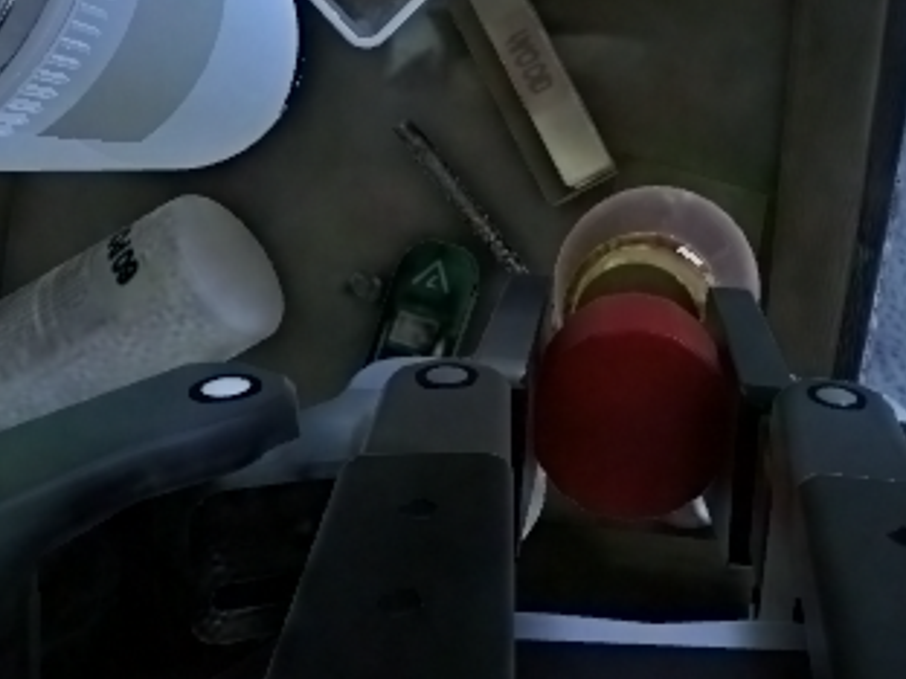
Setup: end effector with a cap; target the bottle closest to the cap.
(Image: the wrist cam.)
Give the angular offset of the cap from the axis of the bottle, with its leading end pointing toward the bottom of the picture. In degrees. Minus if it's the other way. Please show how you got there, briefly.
Leading end at (631, 377)
10 mm back along its center line: (632, 411)
If it were straight, that would be at (626, 390)
The difference has a component of 20.6 px toward the bottom of the picture
At about 8.34 px/mm, that's 20.6 / 8.34 = 2.5 mm
Its rear end leans asin(2.5 / 10) = 14° that way, so its leading end points toward the top of the picture
=> -14
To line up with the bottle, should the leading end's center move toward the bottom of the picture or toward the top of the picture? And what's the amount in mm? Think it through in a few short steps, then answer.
Leading end at (631, 377), bottle at (635, 326)
Gap along the axis ≈ 7.9 mm
Pushed straight on, it lands at (635, 368)
Its miss has a component of 42.2 px toward the bottom of the picture
Scale that way ≈ 7.16 px/mm
Offset = 42.2 / 7.16 = 5.9 mm
=> Up, 5.9 mm
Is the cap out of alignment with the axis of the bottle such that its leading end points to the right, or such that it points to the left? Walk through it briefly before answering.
Leading end at (631, 377)
10 mm back along its center line: (632, 411)
If it were straight, that would be at (626, 390)
The difference has a component of 5.7 px to the right
At about 8.25 px/mm, that's 5.7 / 8.25 = 0.7 mm
Its rear end leans asin(0.7 / 10) = 4° that way, so its leading end points to the left
=> Left
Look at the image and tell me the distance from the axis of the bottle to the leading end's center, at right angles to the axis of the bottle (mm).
5.9 mm
